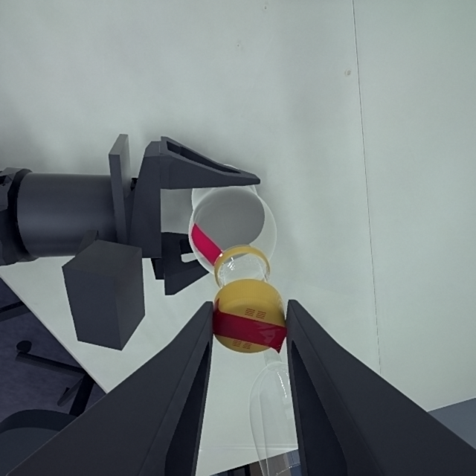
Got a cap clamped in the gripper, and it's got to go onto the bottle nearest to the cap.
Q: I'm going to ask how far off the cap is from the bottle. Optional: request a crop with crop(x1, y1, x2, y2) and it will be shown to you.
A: crop(160, 210, 300, 350)
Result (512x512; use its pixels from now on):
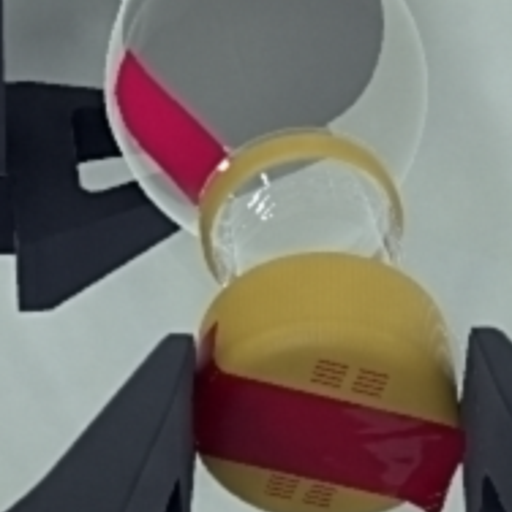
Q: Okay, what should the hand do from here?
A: Tilt the cap's tail end 8° to the right, pivoting on its leading end. Shift the cap 0.10 cm to the right and 0.90 cm further from the camera. Then push it straight on.
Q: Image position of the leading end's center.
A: x=323, y=353
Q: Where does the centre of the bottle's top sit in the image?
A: x=316, y=284
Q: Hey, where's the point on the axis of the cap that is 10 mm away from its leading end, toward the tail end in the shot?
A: x=324, y=416
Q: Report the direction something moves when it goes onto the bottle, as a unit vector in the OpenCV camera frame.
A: [-0.12, -0.48, 0.87]
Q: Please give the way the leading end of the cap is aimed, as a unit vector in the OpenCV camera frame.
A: [0.02, -0.48, 0.88]
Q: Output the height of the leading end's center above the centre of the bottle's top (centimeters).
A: 2.34
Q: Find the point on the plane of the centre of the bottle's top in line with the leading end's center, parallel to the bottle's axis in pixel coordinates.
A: x=297, y=236
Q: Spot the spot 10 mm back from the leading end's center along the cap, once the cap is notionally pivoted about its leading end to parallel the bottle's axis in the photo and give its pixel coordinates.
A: x=337, y=416
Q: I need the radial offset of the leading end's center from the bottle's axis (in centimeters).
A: 0.91
